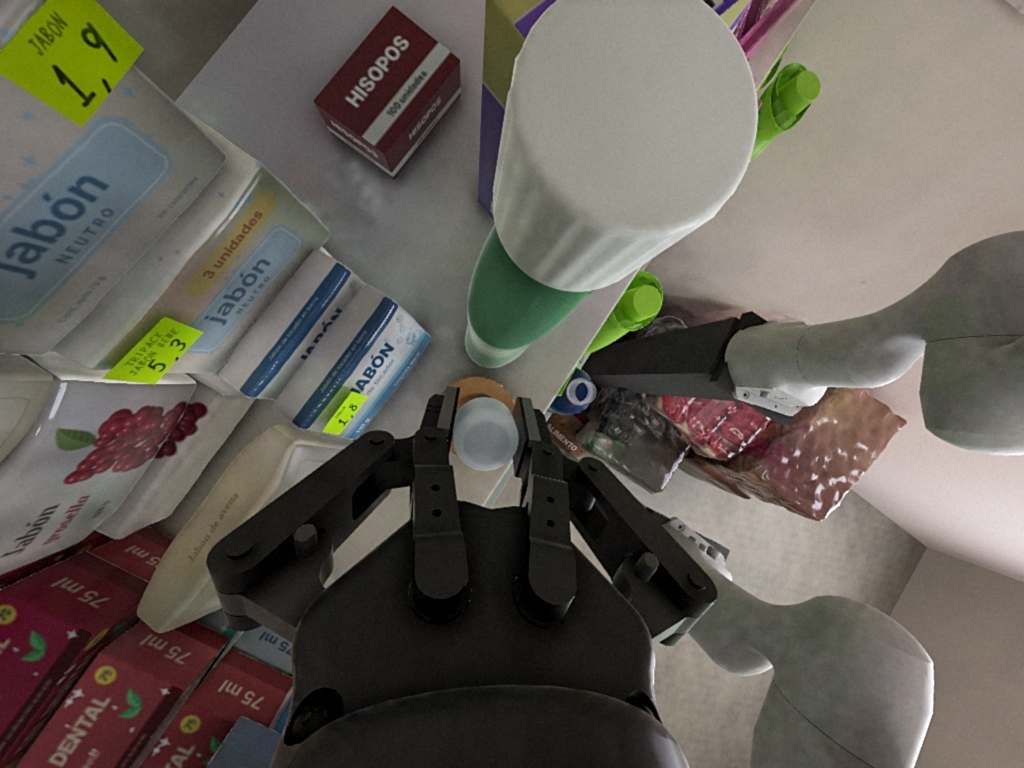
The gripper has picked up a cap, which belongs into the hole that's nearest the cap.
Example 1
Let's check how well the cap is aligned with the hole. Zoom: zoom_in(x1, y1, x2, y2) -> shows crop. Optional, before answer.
zoom_in(420, 370, 530, 480)
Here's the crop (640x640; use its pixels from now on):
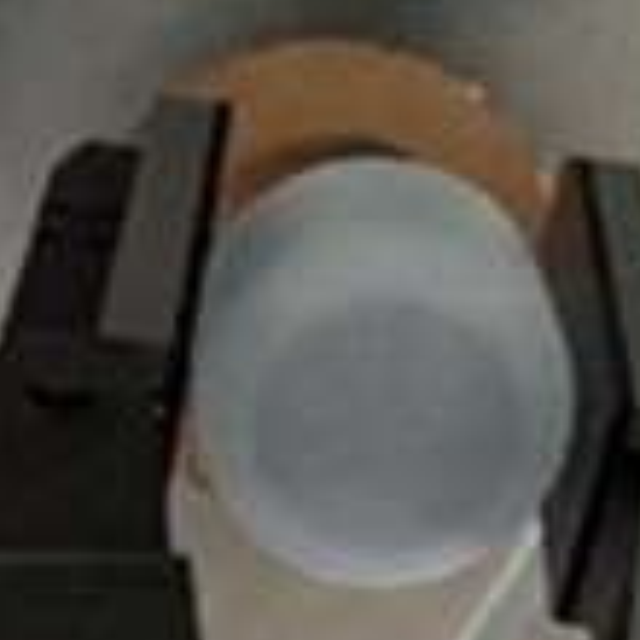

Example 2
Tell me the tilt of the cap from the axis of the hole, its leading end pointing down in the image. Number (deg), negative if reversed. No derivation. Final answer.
-11.6

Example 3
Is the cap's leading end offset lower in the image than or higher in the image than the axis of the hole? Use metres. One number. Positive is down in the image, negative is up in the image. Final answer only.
0.000

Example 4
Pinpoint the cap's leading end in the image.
[371, 324]

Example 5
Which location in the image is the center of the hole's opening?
[328, 280]

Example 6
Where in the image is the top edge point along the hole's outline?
[328, 131]

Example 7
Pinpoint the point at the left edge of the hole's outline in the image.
[177, 282]

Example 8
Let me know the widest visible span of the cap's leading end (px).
351

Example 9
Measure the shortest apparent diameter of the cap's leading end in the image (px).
325

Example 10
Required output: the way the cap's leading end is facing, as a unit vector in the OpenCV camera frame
[-0.13, -0.22, 0.97]

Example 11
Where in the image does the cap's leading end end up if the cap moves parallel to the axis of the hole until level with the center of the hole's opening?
[346, 275]
